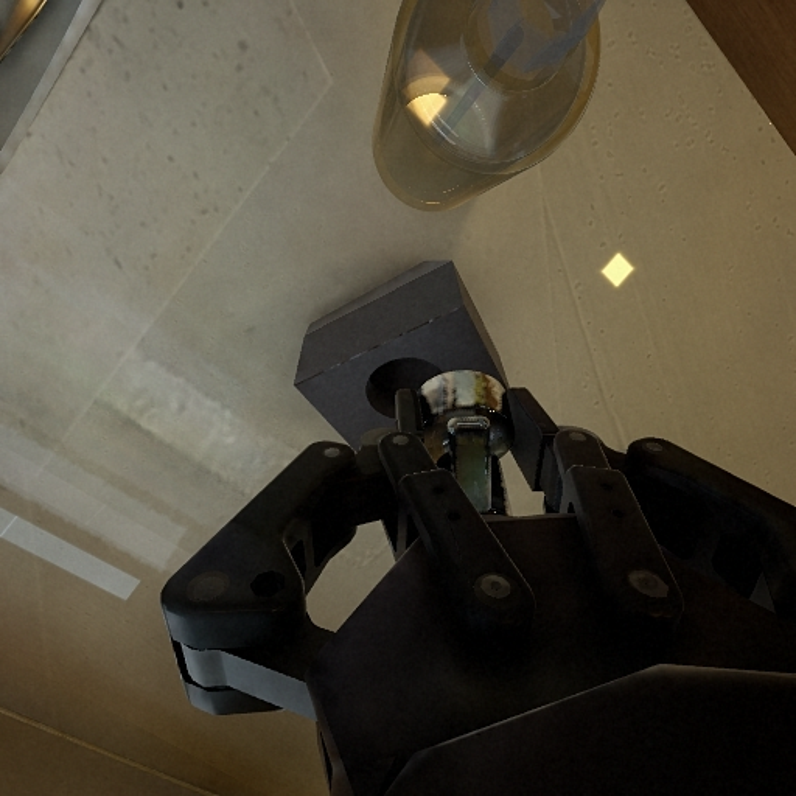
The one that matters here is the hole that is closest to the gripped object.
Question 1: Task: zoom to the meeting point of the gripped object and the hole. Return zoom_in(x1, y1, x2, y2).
zoom_in(280, 250, 580, 550)
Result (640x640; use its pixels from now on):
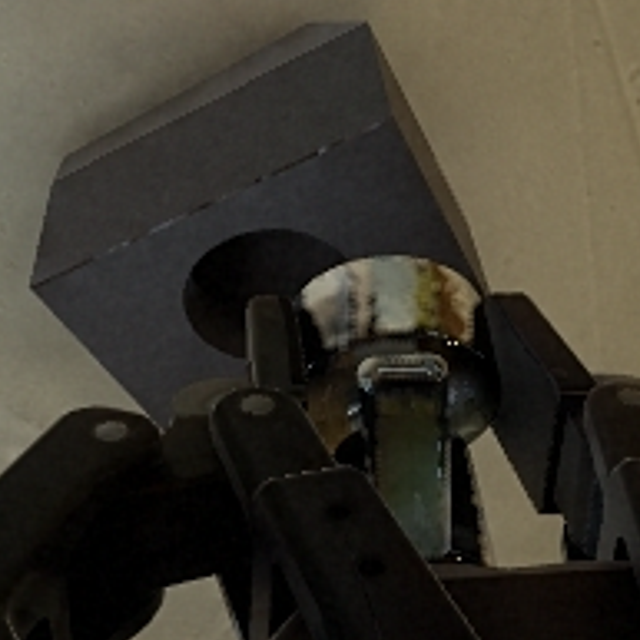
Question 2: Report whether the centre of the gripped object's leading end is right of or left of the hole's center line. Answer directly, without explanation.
right
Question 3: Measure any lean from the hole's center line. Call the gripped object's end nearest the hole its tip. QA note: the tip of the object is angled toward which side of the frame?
Right
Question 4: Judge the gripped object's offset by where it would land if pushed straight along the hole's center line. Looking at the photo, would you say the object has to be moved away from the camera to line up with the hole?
Yes
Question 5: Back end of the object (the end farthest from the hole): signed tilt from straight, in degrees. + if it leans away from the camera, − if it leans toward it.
4°
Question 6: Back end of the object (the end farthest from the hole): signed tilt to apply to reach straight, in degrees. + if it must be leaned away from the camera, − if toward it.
-4°
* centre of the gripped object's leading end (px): (382, 325)
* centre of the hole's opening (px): (271, 299)
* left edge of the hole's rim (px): (184, 310)
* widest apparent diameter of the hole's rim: 176 px
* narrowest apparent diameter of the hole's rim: 132 px
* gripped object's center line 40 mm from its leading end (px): (405, 517)
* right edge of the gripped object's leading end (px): (484, 316)
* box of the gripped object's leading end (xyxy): [283, 252, 484, 389]
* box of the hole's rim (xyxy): [183, 229, 358, 362]
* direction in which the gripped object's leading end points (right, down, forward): [0.01, -0.72, 0.69]
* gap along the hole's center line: 25.2 mm
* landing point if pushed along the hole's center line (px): (366, 240)
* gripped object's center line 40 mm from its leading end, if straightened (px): (417, 506)
